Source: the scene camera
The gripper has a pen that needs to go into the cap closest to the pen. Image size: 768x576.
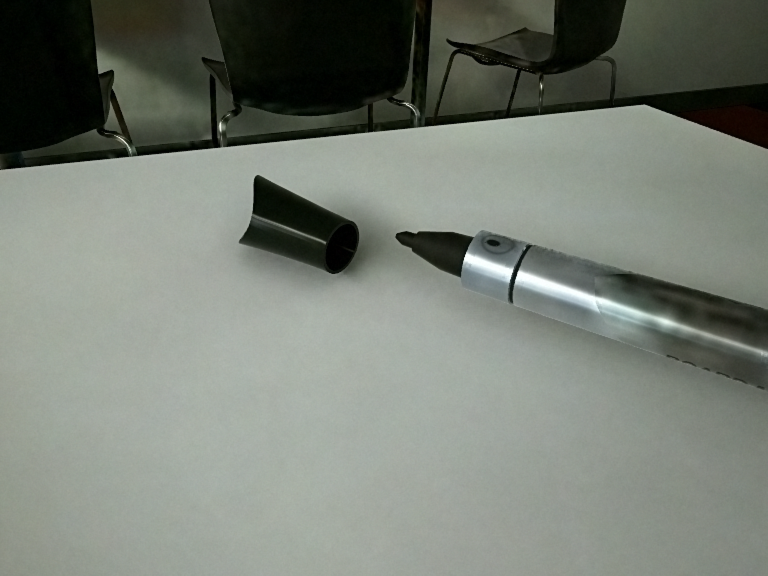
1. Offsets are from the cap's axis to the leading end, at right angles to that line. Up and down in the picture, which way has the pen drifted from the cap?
Up

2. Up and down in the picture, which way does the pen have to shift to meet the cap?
Down

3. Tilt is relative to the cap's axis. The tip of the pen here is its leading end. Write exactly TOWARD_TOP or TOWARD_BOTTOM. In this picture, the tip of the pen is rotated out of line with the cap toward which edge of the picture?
TOWARD_BOTTOM

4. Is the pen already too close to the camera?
No

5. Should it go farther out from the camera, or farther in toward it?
Farther in toward the camera, 5 mm.
